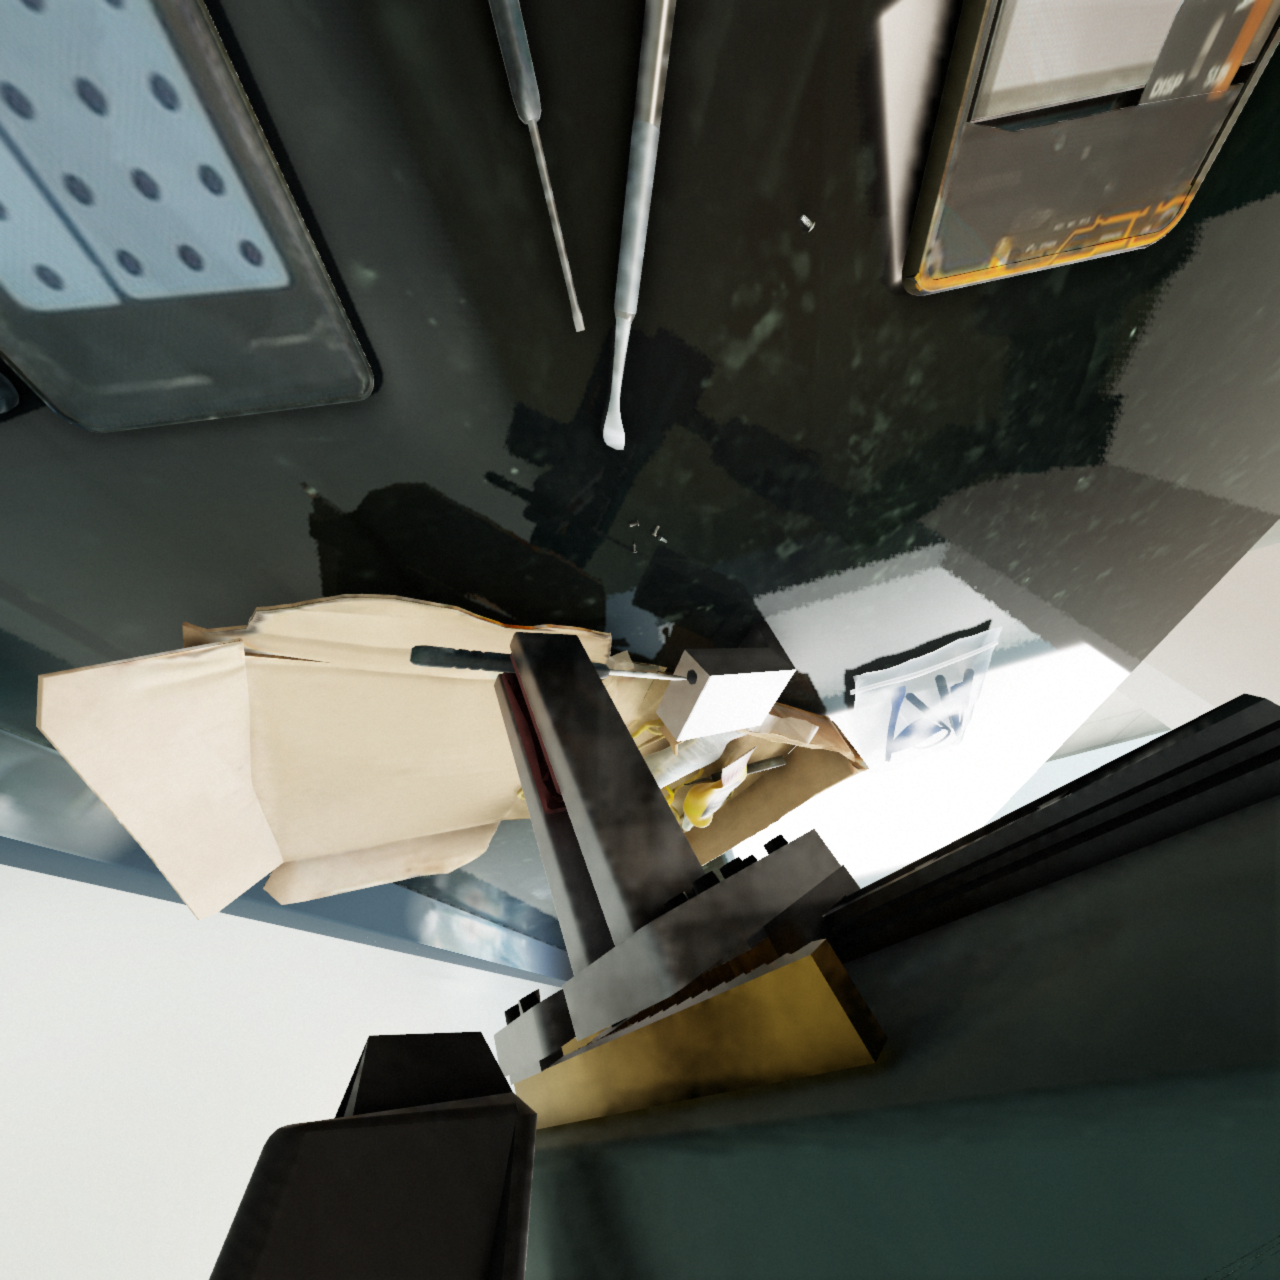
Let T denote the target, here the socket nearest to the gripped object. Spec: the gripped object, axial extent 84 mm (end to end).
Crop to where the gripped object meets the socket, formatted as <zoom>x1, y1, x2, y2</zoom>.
<zoom>610, 620, 710, 720</zoom>
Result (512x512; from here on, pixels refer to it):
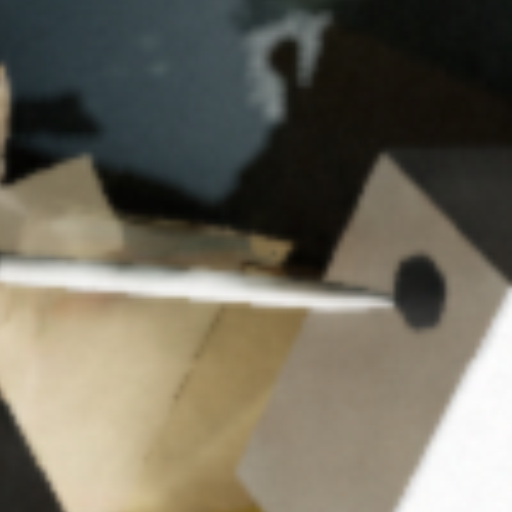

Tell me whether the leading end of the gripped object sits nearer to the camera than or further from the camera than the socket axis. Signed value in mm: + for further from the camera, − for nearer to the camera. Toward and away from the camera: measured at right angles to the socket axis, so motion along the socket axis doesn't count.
0

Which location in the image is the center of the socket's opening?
(419, 292)

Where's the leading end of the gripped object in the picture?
(389, 300)

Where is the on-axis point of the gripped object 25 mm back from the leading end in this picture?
(82, 274)

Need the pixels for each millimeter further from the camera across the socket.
9.8

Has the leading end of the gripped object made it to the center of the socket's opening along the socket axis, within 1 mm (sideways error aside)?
No

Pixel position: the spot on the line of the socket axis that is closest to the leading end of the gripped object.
(386, 294)

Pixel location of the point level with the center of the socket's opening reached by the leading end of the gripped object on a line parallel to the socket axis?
(422, 298)
